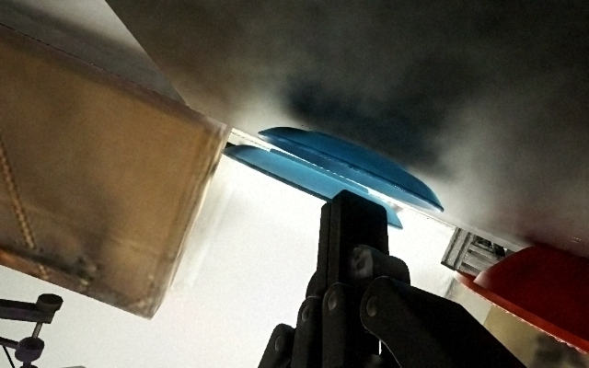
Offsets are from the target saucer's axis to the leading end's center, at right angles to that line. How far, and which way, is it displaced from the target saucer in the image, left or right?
13.5 mm left
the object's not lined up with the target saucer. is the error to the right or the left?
to the left
